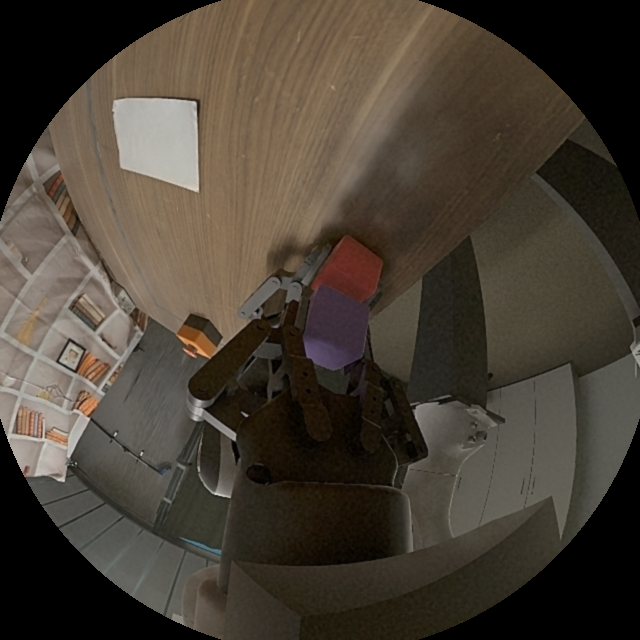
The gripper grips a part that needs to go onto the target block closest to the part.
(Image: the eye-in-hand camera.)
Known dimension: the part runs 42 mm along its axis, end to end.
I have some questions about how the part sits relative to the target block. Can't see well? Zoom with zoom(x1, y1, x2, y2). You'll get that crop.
zoom(280, 250, 410, 380)
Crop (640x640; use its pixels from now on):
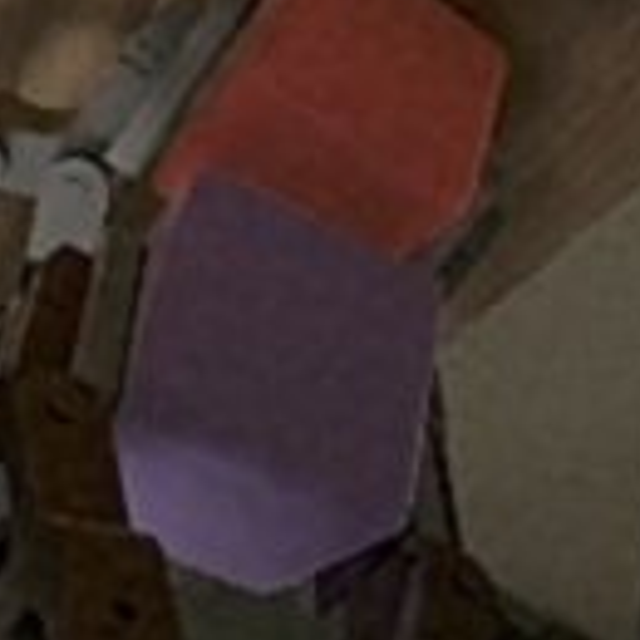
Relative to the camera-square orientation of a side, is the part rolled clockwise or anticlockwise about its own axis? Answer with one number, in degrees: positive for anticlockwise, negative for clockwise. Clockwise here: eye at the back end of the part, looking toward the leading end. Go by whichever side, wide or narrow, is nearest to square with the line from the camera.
-19
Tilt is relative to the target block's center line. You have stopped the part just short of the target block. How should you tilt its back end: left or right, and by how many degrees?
Left, 6°
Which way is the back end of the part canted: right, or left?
It's canted right.
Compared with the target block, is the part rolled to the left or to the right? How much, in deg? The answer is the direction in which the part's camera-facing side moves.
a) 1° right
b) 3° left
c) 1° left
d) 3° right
b
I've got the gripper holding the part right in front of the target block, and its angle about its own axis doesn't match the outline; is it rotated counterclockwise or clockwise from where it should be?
It's rotated 3° counterclockwise from where it should be.
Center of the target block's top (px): (299, 202)
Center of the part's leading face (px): (268, 280)
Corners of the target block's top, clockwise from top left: (257, 67), (468, 214), (332, 311), (147, 192)
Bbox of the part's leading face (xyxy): [106, 153, 449, 380]
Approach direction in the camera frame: [0.34, -0.78, 0.52]
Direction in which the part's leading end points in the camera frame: [0.24, -0.82, 0.51]
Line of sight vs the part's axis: 55°
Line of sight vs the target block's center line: 50°
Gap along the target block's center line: 17.3 mm
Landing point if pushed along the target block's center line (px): (300, 201)
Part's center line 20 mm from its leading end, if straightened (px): (226, 383)
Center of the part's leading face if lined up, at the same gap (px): (267, 280)
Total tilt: 6°
